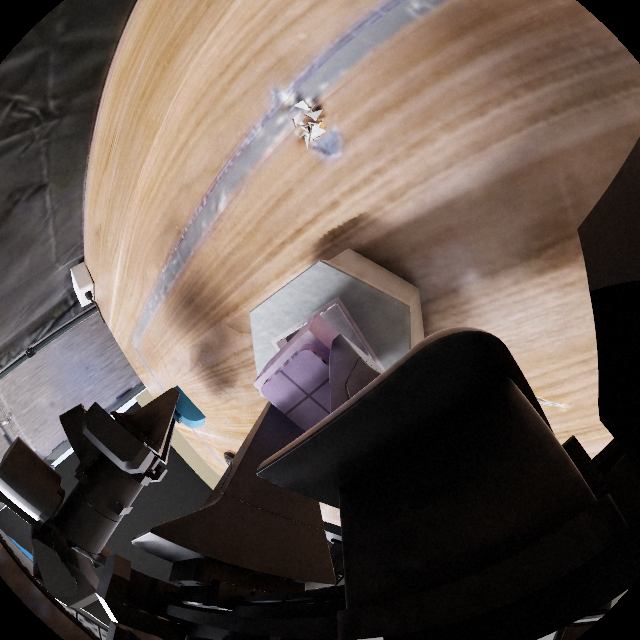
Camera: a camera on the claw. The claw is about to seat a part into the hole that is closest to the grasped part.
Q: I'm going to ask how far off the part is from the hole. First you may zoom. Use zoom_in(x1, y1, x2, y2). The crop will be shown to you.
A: zoom_in(220, 290, 410, 480)
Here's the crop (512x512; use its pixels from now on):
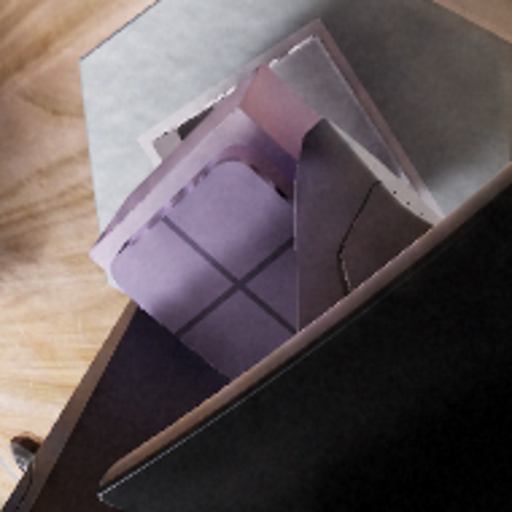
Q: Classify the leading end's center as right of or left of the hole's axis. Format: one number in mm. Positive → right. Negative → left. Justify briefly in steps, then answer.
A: Leading end at (267, 201), hole at (286, 180)
Gap along the axis ≈ 6.5 mm
Pushed straight in, it lands at (279, 188)
Its miss has a component of 6.8 px left
Scale that way ≈ 6.02 px/mm
Offset = 6.8 / 6.02 = 1.1 mm
=> -1.1
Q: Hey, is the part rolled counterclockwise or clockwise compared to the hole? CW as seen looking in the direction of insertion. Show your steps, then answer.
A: Across its leading end, its midline runs from (191, 131) to (339, 266)
Matched to the hole, that would run from (205, 120) to (325, 275)
So it's rolled about 11° counterclockwise
=> Counterclockwise
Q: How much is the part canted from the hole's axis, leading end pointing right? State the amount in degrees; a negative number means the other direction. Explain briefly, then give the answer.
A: Leading end at (267, 201)
20 mm back along its center line: (245, 269)
If it were straight, that would be at (223, 248)
The difference has a component of 20.9 px right
At about 7.34 px/mm, that's 20.9 / 7.34 = 2.8 mm
Its back end leans asin(2.8 / 20) = 8° that way, so its leading end points left
=> -8
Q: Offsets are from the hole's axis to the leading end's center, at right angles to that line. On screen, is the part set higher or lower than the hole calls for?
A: lower
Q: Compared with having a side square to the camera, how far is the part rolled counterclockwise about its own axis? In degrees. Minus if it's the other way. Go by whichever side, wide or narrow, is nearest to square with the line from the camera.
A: -27
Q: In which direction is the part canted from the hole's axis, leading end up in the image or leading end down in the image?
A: Up
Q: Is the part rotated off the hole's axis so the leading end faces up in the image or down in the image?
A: Up
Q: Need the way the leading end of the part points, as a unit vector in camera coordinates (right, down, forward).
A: [0.14, -0.30, 0.94]
